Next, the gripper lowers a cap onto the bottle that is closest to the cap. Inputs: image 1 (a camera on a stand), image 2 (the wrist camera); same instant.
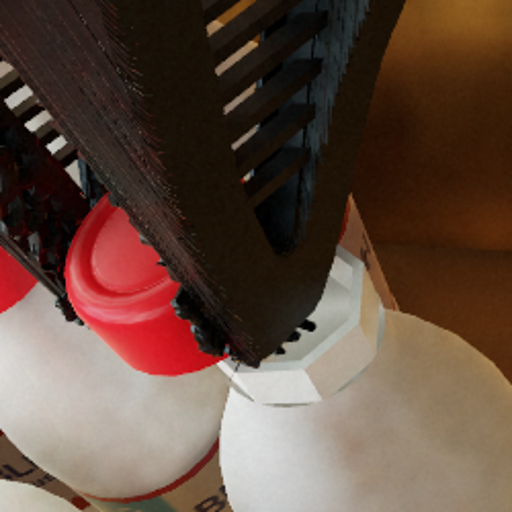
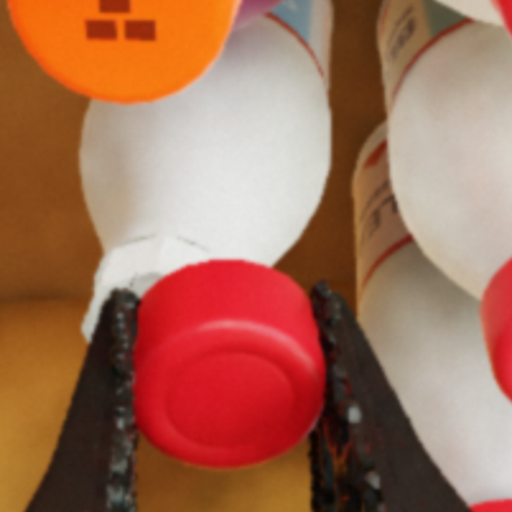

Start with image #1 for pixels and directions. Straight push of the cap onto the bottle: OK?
No. Tilt the cap's back end 5° right and 8° toward the camera, pivoting on its leading end. Shift the cap 8.6 mm right and 7.3 mm toward the camera. Then guide it straight on.
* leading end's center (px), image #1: (194, 289)
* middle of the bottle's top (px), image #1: (276, 301)
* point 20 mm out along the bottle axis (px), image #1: (234, 227)
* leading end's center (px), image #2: (222, 338)
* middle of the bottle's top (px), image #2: (155, 334)
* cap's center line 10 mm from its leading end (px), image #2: (227, 382)
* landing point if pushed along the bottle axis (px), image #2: (224, 325)
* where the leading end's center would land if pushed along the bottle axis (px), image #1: (201, 299)
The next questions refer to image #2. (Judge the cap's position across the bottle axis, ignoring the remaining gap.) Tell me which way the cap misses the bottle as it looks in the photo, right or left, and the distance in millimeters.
Right, 10.3 millimeters
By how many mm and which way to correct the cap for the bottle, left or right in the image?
10.3 mm left
